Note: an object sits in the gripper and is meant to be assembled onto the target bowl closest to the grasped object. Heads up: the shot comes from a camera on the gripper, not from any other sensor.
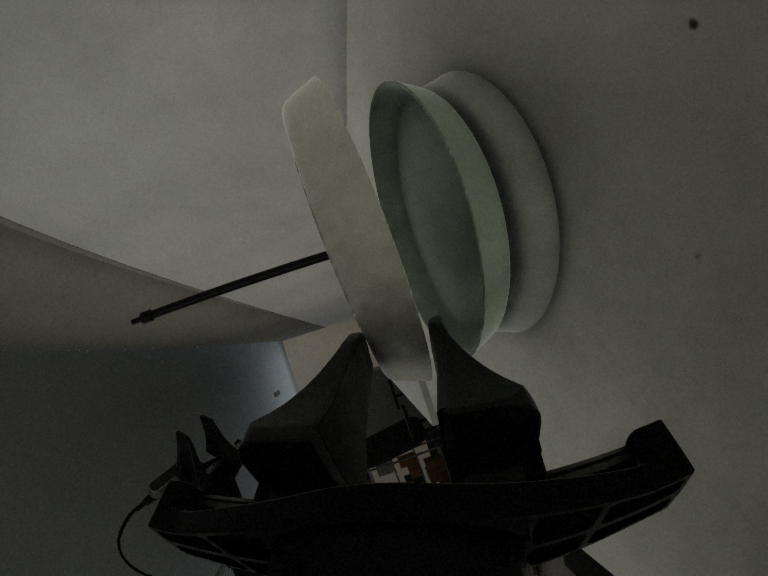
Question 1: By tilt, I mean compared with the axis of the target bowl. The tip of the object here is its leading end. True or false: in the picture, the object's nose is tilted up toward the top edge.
True
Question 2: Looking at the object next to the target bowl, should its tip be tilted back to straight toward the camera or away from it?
Its tip should be tilted back away from the camera.
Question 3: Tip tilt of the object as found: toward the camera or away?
As found, the tip is tilted 3° toward the camera.
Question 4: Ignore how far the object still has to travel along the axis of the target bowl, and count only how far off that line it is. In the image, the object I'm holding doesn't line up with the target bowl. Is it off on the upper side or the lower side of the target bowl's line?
upper
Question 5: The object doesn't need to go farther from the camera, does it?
Yes, it does.
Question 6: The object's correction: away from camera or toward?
Away from the camera.
